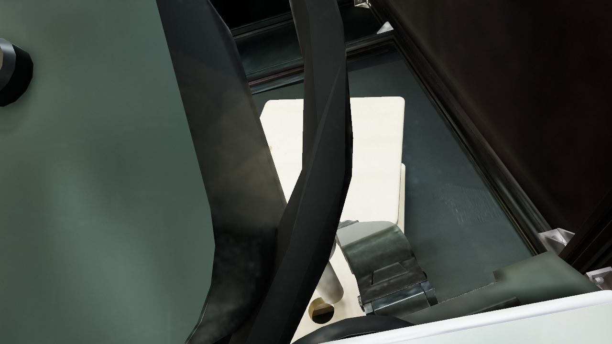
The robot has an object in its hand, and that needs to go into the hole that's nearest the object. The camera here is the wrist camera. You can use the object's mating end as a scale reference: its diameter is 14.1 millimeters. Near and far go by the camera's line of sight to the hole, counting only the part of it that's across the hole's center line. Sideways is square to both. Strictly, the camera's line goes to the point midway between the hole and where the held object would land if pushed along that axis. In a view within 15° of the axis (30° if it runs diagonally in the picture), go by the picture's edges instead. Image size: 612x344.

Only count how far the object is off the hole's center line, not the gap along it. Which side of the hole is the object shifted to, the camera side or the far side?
The far side, 1 mm.
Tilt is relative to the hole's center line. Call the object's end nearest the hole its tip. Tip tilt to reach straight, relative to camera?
14° away from the camera.
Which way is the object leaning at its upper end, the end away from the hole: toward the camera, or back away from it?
Back away from it
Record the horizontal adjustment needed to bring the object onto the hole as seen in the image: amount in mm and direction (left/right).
11 mm left
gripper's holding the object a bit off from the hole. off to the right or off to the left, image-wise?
to the right
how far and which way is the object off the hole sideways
11 mm right
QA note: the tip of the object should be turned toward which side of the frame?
Left
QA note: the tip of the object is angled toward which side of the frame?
Right
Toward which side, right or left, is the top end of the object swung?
left
